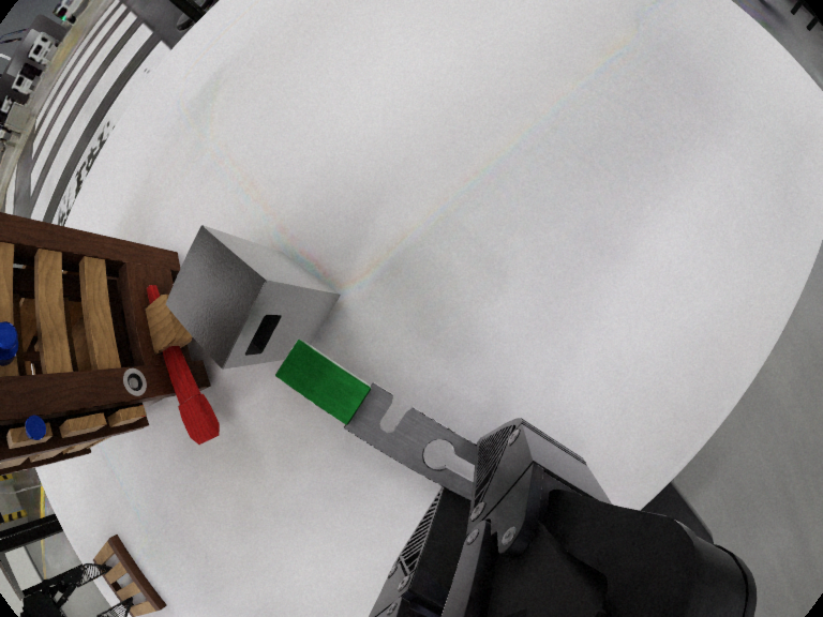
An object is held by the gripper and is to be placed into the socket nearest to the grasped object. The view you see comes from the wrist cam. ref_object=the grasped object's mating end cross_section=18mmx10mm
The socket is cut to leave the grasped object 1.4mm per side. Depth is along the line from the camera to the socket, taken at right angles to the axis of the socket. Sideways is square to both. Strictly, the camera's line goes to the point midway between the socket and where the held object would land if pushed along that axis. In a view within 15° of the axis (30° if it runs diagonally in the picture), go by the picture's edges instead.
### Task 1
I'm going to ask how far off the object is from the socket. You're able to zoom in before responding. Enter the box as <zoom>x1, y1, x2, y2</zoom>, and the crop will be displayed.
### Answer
<zoom>210, 240, 460, 490</zoom>
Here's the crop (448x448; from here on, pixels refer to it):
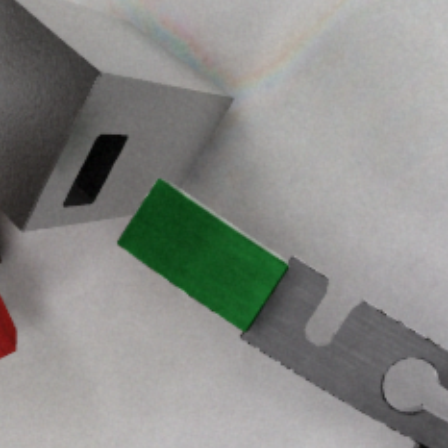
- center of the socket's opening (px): [95, 170]
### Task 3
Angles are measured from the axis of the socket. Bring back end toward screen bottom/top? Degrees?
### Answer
Toward screen bottom, 5°
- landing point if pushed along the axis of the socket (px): [95, 169]
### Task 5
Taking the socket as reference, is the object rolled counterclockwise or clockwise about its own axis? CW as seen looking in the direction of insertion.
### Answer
clockwise
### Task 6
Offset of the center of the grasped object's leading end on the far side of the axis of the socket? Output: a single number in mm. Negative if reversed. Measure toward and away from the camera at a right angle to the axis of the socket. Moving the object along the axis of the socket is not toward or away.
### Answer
-0.4
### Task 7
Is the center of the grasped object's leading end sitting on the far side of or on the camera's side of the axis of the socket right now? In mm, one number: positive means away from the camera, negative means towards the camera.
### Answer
-0.4
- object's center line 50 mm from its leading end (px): [327, 334]
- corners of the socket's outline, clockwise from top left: [98, 133], [130, 135], [93, 204], [61, 207]
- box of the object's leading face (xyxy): [114, 176, 168, 243]
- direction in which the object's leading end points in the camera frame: [-0.84, -0.54, 0.04]
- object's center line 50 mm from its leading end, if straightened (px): [317, 350]
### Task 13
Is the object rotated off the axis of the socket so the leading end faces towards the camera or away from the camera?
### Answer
towards
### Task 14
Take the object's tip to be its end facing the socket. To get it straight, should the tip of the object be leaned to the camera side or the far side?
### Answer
Lean it 9° to the far side.
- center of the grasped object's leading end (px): [141, 210]
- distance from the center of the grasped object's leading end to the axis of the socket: 0.4 mm
